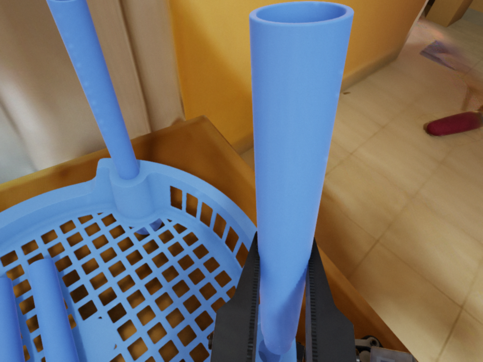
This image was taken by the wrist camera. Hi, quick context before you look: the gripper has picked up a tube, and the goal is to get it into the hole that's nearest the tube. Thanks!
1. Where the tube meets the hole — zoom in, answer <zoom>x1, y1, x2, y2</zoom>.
<zoom>230, 242, 350, 362</zoom>
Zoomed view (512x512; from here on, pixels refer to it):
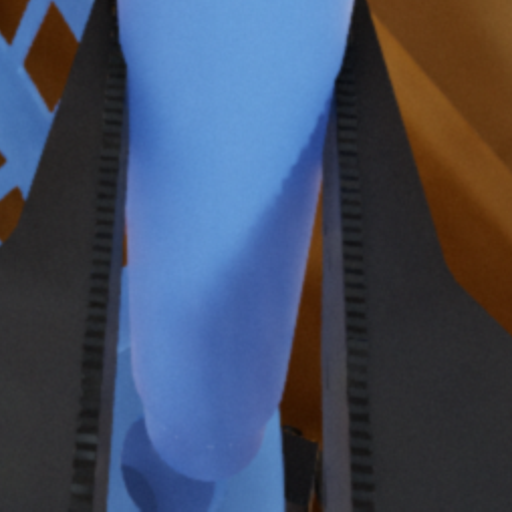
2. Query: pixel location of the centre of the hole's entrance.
(175, 463)
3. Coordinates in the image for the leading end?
(204, 416)
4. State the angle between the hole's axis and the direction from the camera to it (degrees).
12
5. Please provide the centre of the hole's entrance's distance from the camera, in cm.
24.1 cm
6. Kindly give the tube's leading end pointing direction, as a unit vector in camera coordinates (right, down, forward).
[0.06, 0.74, 0.67]
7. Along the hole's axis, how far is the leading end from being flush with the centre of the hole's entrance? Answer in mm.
Hard to tell when looking along the axis: roughly 19 to 44 mm. A look from the side would help.
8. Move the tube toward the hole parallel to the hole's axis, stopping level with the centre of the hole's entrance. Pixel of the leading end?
(167, 448)
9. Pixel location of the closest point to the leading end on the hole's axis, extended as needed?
(213, 433)
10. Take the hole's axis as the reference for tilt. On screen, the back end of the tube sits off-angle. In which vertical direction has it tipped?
Up
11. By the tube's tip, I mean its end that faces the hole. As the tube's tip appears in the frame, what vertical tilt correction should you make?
Tip tilted up
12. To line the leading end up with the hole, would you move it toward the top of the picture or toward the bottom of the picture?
down
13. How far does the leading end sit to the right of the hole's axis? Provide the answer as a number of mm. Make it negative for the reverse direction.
-1
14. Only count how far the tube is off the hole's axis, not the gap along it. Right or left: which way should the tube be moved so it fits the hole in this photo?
right
